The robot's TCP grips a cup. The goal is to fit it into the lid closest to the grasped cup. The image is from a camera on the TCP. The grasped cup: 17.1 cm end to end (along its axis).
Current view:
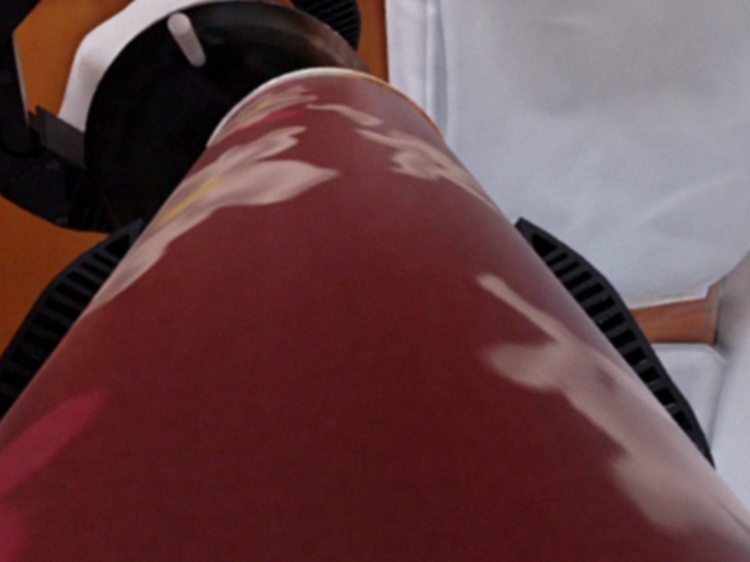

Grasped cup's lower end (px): [326, 183]
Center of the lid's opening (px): [244, 163]
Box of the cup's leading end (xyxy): [208, 66, 444, 287]
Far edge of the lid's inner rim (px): [269, 268]
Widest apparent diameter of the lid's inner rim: 245 px
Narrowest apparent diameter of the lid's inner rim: 226 px
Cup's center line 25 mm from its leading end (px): [327, 222]
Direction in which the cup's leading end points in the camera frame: [-0.02, -0.33, 0.94]
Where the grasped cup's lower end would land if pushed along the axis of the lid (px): [318, 162]
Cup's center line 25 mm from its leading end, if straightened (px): [341, 221]
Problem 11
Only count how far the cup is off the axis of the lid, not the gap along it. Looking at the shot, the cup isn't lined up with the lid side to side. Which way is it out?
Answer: Right
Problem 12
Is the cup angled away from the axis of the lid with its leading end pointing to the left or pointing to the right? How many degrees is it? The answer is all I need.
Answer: Right, 7 deg
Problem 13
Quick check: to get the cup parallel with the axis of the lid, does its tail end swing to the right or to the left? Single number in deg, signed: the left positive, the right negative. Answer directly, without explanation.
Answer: -7
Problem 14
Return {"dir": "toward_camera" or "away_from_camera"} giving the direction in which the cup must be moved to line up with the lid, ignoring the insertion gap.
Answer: {"dir": "toward_camera"}
